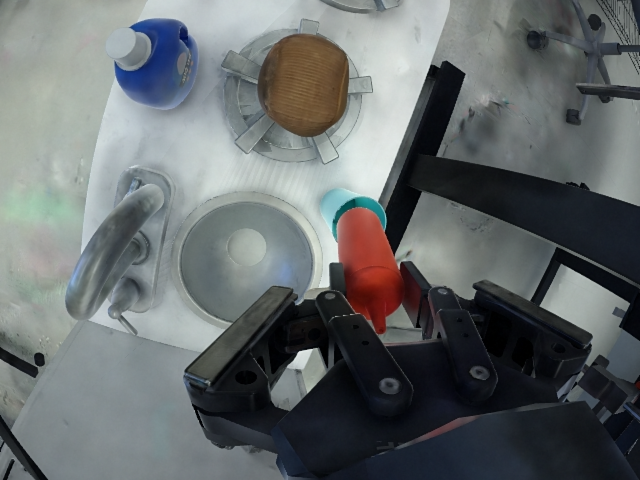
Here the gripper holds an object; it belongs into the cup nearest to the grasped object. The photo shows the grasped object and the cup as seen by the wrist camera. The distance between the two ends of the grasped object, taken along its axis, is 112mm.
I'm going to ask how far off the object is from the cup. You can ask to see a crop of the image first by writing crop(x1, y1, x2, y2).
crop(260, 130, 500, 370)
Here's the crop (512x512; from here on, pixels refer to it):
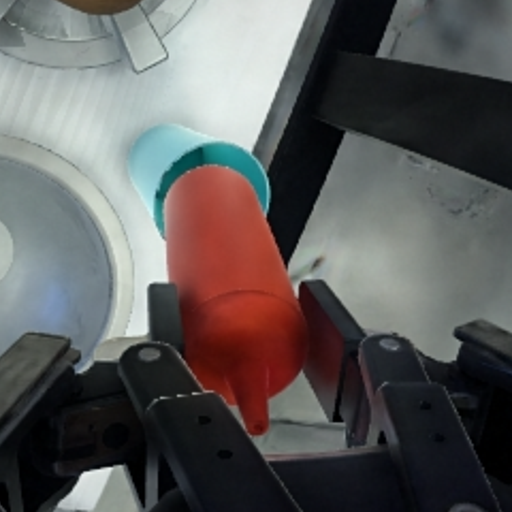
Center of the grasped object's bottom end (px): (210, 207)
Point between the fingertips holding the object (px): (234, 313)
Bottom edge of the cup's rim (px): (211, 258)
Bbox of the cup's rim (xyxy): [156, 144, 267, 257]
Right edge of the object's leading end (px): (256, 209)
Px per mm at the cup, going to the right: 2.4
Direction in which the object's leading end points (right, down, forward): [0.02, -0.46, 0.89]
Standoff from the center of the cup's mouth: 18.5 mm
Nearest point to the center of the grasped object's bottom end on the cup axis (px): (230, 217)
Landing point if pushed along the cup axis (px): (194, 193)
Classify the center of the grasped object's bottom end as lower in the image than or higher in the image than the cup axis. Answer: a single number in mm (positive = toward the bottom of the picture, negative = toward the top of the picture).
-4.3
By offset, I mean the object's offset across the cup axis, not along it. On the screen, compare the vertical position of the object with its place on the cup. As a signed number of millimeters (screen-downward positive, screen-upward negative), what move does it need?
+4.3 mm
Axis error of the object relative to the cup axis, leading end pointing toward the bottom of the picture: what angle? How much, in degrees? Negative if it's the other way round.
-7
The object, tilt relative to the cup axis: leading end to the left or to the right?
Right
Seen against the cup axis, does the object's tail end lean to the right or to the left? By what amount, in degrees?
Left, 14 degrees
